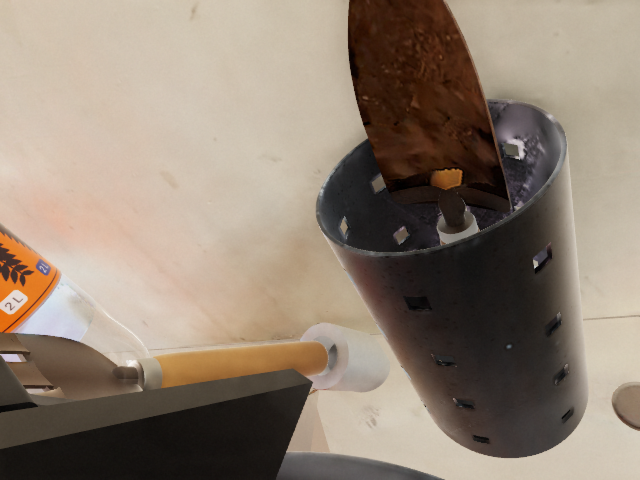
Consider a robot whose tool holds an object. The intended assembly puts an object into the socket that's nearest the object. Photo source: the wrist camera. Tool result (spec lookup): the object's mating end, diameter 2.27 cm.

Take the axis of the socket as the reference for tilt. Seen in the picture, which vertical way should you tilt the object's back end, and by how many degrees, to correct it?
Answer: Up, 7°
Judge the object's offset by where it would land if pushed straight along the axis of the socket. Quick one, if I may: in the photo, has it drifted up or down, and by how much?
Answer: Down, 1.9 mm
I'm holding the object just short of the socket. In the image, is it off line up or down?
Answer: down
